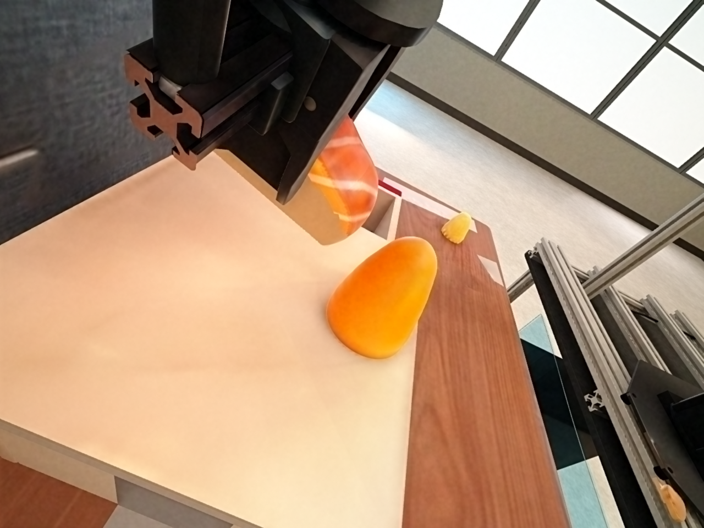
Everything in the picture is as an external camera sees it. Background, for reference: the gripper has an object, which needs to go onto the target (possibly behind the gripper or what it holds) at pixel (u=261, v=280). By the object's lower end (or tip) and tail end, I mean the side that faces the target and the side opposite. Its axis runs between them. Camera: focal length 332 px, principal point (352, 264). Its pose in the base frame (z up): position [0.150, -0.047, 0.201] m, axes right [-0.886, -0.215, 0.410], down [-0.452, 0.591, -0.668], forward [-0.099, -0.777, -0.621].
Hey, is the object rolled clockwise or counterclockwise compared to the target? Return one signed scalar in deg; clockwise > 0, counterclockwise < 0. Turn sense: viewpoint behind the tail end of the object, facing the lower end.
0.8
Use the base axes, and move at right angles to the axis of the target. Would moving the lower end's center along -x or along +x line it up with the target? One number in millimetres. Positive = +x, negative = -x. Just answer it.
-6
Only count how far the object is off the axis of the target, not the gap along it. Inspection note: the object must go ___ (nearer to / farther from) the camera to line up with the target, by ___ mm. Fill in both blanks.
Nearer to, 7 mm
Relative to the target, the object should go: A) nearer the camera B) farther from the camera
A
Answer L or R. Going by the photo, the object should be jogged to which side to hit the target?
R
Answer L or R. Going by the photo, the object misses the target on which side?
L
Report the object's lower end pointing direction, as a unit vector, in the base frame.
[0.30, -0.13, -0.94]
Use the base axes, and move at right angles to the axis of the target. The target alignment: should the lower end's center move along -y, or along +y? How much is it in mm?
6 mm +y
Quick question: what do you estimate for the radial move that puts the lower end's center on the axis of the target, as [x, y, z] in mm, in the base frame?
[-5.9, 5.7, 0.0]
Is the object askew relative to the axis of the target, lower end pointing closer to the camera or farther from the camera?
farther
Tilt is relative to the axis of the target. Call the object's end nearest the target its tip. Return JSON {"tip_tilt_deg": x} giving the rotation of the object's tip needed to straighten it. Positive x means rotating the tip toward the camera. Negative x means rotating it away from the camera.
{"tip_tilt_deg": 11.1}
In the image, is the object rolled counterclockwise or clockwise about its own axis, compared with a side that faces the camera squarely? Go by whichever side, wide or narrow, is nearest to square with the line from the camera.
clockwise
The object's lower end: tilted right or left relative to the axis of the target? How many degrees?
15.7 deg left
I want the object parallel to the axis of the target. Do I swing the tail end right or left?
left
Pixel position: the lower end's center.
(284, 176)
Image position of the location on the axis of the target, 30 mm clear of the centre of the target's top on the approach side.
(282, 225)
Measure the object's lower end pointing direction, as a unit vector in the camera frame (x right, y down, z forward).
[-0.63, 0.42, 0.66]
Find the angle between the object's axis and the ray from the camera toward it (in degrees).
50.2
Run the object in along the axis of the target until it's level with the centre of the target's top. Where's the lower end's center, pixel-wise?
(254, 265)
